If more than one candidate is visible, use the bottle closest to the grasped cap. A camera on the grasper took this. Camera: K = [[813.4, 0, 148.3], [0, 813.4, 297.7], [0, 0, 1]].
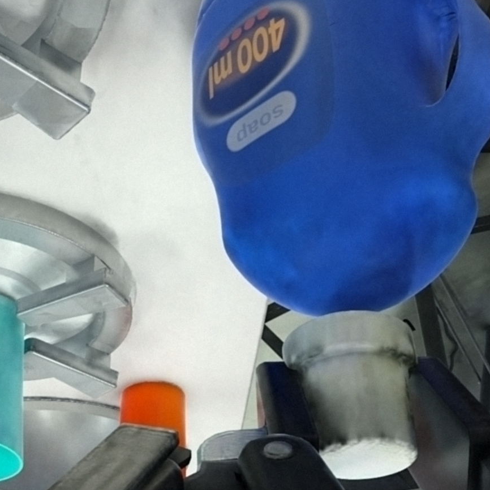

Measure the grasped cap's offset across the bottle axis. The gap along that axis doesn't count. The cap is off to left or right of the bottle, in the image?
Left
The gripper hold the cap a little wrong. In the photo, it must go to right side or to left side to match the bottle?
Right side
